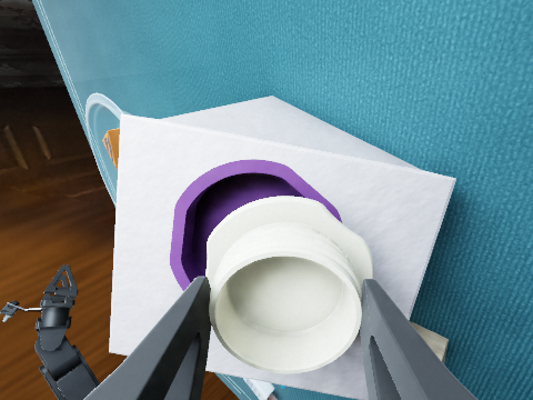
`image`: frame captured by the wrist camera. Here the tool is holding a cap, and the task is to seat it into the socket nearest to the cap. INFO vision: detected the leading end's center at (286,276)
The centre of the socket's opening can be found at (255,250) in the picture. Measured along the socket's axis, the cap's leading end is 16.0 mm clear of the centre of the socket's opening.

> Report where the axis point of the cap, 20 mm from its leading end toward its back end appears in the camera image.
(285,312)
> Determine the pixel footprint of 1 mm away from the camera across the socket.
2.2
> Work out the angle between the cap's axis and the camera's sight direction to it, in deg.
33°
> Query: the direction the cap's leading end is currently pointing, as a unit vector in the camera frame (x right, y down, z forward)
[0.03, -0.35, 0.94]
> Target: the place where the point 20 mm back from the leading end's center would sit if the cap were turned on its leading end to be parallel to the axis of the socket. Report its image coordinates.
(284,306)
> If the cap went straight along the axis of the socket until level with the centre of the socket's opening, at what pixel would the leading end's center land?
(286,258)
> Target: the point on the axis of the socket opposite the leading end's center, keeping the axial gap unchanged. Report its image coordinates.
(249,266)
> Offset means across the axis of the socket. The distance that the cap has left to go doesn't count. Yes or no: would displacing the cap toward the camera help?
Yes
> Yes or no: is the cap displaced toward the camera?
No
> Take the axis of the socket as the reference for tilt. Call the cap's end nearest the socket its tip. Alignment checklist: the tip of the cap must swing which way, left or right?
right
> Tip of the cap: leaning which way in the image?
Left
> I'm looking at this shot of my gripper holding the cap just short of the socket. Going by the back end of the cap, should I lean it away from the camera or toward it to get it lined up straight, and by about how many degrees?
Toward the camera, 7°
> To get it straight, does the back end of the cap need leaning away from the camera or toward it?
Toward the camera
